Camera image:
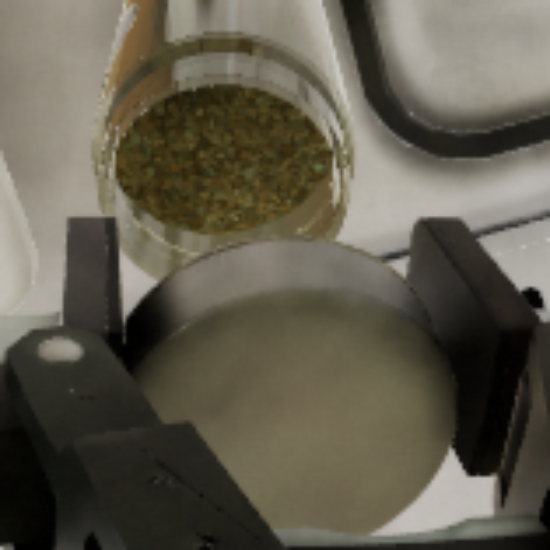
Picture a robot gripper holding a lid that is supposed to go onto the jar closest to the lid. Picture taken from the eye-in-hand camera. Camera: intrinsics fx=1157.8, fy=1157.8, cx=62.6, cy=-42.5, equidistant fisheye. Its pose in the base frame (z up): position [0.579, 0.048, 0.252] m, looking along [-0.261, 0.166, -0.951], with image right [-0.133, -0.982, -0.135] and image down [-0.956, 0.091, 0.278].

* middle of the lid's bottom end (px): (274, 379)
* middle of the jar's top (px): (223, 192)
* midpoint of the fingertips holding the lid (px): (258, 274)
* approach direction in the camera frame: [0.14, -0.28, 0.95]
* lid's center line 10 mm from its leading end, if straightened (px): (275, 425)
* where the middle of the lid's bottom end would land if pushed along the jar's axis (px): (269, 252)
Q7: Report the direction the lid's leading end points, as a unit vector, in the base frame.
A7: [-0.03, 0.11, -0.99]
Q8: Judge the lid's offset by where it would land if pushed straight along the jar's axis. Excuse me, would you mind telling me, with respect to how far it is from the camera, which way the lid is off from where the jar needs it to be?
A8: Too far from the camera
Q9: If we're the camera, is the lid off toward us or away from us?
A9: away from us
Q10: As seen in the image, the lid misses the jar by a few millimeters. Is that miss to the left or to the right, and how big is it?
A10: To the right, 7 mm
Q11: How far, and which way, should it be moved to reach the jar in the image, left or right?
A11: 7 mm left
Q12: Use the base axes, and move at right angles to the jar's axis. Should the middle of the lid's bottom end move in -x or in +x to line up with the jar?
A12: +x
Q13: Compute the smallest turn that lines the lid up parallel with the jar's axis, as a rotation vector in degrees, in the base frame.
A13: [-6, -2, 0]
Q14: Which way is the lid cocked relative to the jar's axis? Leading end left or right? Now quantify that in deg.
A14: left, 5.9 degrees
